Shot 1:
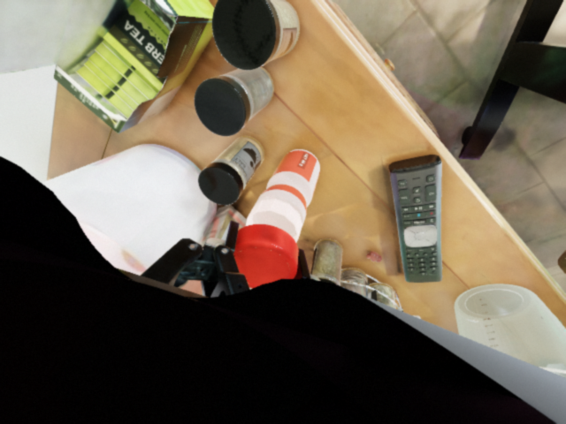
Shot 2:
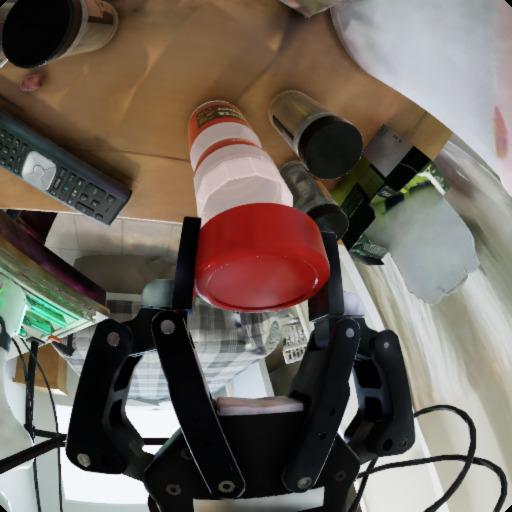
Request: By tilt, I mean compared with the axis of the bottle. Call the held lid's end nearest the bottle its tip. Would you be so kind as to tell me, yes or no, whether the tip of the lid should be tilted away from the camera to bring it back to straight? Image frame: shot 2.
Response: Yes

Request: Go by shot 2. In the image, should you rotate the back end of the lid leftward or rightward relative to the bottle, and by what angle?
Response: Rightward, 9°

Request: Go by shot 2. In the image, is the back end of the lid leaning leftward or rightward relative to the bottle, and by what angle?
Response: Leftward, 9°
